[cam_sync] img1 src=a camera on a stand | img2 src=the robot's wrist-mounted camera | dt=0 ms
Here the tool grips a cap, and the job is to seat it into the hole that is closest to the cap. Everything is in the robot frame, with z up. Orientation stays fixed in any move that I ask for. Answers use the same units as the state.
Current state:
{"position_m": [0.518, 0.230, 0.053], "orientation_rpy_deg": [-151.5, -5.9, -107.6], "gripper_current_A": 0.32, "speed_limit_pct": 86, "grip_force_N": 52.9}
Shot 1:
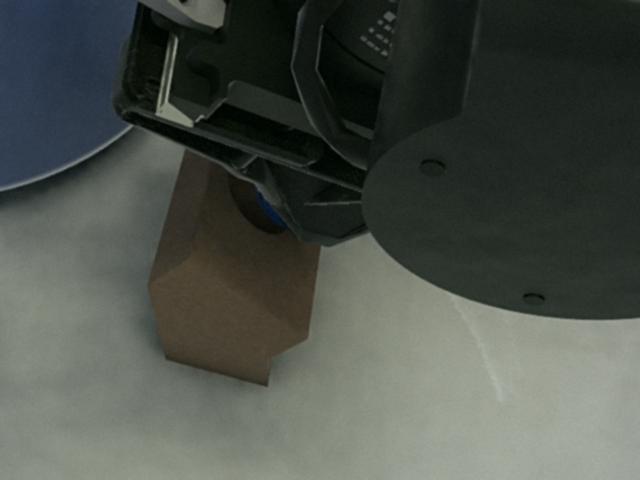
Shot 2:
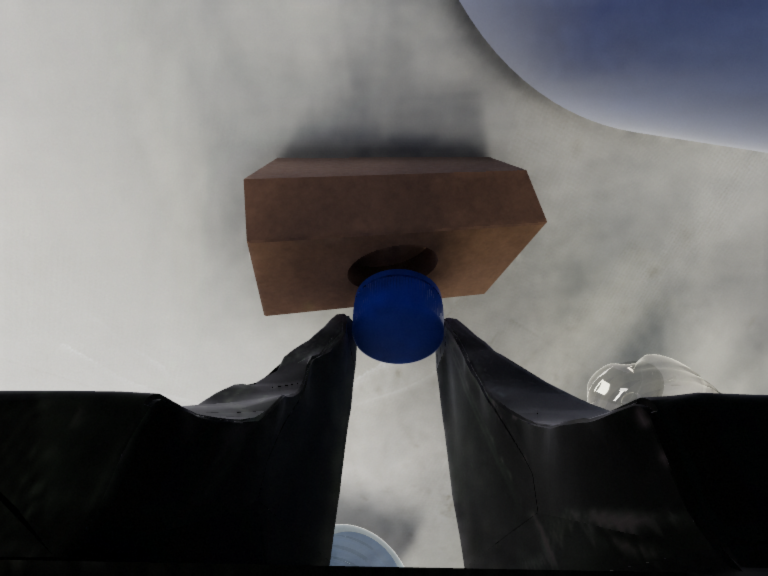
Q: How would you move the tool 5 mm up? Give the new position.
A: [0.518, 0.230, 0.058]
